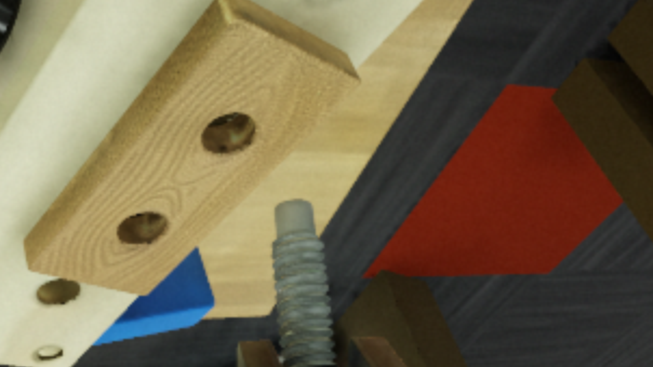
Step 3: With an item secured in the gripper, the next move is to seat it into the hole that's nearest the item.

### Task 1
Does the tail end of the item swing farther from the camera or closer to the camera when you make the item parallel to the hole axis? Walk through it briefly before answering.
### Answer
If it were straight, the item would be seen about 54° from end-on
It's seen about 66° from end-on
Its tail end leans 66 - 54 = 12° farther from the camera, so its leading end points closer to the camera
=> Closer

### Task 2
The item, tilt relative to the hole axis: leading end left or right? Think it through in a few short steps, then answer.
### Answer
Leading end at [293, 206]
30 mm back along its center line: [306, 338]
If it were straight, that would be at [340, 320]
The difference has a component of 38.4 px left
At about 5.01 px/mm, that's 38.4 / 5.01 = 7.7 mm
Its tail end leans asin(7.7 / 30) = 15° that way, so its leading end points right
=> Right

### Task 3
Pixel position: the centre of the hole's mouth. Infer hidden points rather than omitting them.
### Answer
[229, 135]

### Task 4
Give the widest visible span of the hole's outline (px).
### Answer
56 px

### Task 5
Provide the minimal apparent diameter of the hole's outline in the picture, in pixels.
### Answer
38 px

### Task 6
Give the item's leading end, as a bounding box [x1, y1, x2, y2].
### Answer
[273, 198, 312, 214]

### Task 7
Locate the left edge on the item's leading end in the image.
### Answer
[273, 209]

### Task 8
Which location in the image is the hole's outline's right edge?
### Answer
[255, 123]

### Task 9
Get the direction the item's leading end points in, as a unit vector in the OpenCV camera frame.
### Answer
[-0.05, -0.95, 0.30]

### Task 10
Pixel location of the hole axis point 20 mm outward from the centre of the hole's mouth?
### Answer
[253, 198]

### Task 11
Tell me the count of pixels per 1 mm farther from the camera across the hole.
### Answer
2.9

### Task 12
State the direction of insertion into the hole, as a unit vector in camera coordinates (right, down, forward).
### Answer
[-0.23, -0.82, 0.52]

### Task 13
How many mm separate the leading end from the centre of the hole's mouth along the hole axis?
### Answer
25.2 mm

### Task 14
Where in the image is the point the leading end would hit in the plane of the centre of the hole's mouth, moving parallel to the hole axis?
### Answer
[259, 125]

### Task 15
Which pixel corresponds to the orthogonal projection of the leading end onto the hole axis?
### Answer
[260, 216]
